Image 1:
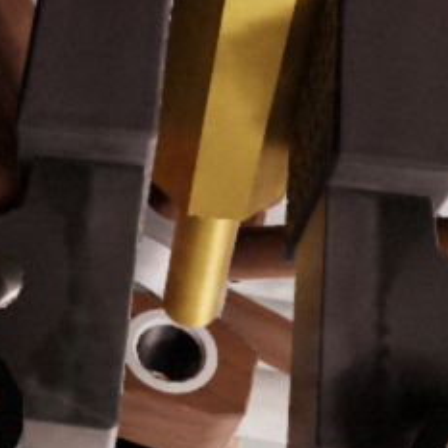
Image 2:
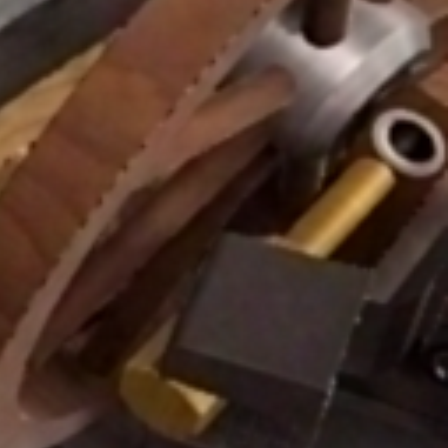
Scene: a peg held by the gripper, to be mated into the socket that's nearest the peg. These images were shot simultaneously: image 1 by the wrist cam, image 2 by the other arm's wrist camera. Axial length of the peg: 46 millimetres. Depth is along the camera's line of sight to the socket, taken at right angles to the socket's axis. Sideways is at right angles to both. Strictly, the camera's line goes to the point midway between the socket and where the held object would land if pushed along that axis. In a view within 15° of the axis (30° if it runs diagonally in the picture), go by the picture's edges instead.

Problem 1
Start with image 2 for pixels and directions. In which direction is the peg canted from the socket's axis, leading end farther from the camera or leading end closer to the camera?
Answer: Closer
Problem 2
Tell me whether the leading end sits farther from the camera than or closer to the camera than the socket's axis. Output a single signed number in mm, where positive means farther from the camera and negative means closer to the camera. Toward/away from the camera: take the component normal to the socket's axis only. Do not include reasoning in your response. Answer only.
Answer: -0.3
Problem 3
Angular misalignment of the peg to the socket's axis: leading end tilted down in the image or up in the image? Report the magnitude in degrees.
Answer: Up, 7°
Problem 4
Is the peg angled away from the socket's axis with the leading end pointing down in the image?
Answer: No
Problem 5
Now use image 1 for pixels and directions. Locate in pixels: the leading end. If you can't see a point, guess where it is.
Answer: [190, 308]
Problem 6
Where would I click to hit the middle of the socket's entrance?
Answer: [169, 350]
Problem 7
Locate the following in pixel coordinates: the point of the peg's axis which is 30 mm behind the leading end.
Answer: [235, 78]
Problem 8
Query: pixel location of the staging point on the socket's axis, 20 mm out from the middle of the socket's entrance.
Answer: [225, 212]
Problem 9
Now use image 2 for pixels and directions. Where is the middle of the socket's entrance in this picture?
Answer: [409, 142]
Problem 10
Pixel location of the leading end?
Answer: [377, 170]
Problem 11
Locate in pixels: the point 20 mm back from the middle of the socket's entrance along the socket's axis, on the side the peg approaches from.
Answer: [310, 218]
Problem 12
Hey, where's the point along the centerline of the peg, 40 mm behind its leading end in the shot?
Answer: [188, 371]
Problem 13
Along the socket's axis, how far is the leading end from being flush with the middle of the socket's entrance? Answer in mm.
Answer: 7.2 mm
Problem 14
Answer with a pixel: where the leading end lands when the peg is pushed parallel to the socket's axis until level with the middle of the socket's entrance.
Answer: [412, 143]
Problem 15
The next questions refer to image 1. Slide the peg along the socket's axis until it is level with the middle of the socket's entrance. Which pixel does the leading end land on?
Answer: [171, 354]
